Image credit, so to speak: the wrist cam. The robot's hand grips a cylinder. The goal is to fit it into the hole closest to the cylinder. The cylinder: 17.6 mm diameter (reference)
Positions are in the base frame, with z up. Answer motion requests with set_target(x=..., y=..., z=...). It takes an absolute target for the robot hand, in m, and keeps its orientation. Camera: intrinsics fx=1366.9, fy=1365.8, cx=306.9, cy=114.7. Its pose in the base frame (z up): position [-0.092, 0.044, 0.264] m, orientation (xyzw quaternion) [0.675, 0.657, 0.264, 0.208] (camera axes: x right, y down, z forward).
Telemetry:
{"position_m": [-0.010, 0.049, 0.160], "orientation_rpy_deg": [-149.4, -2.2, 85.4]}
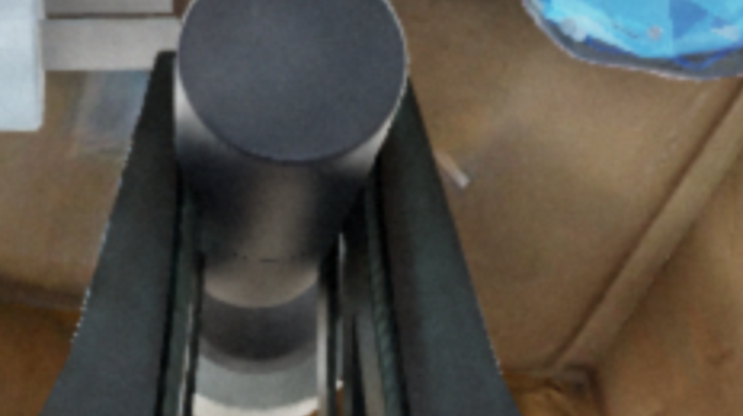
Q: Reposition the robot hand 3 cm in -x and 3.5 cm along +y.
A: set_target(x=-0.040, y=0.084, z=0.160)

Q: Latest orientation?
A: [-149.4, -2.2, 85.4]

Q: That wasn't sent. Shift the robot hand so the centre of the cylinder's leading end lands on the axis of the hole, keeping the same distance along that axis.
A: set_target(x=-0.009, y=0.050, z=0.162)
